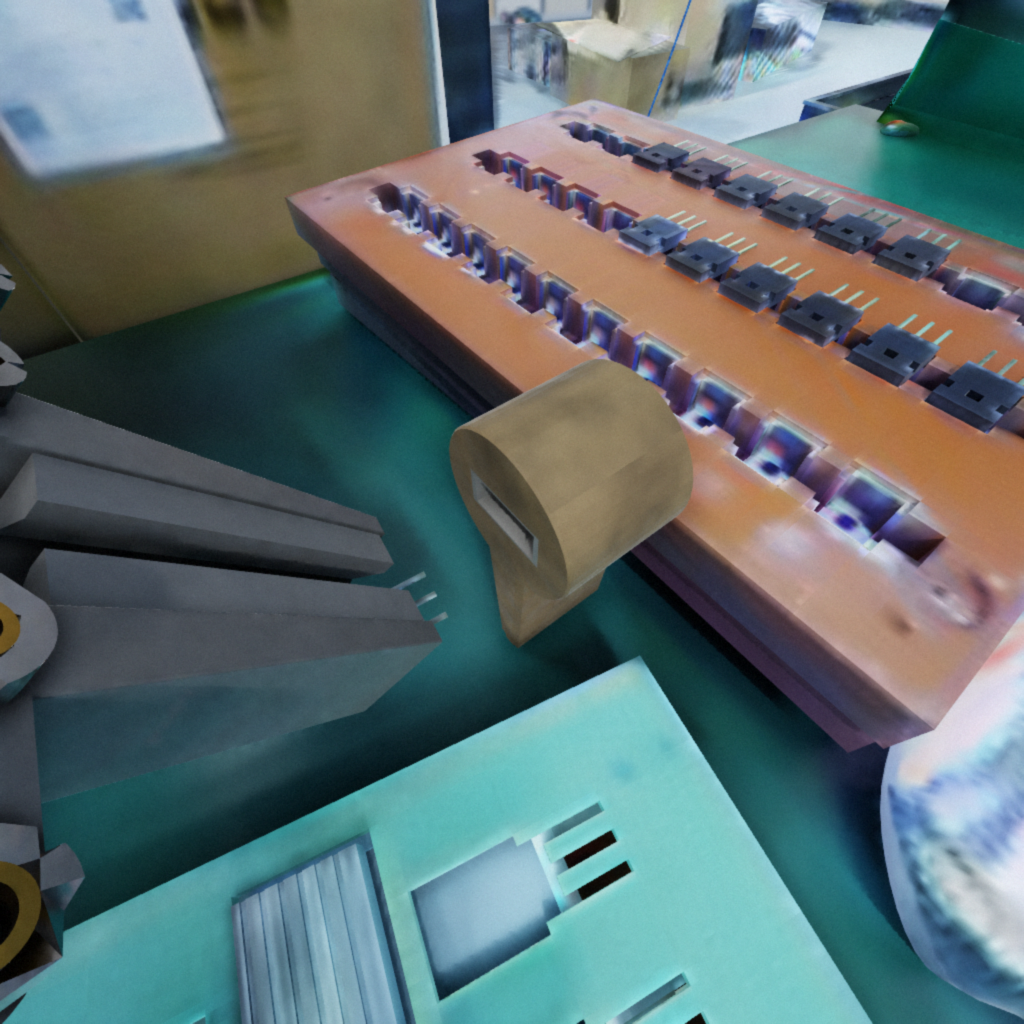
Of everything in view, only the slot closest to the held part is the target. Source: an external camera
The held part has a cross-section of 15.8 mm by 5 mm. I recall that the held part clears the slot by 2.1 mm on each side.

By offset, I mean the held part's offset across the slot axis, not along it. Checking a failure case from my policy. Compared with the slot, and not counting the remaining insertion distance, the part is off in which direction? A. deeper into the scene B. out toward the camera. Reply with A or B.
A
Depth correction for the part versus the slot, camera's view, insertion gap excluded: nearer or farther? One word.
nearer
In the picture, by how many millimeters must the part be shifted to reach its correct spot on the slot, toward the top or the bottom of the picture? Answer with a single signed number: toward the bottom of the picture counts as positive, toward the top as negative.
-6 mm
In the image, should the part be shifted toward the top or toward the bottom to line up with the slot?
Toward the top
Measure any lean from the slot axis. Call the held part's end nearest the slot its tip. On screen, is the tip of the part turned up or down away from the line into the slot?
down
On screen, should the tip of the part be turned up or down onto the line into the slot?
up
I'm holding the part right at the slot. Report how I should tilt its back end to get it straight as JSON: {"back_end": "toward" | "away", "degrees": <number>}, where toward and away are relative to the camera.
{"back_end": "toward", "degrees": 7}
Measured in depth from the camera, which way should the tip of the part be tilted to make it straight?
Away from the camera
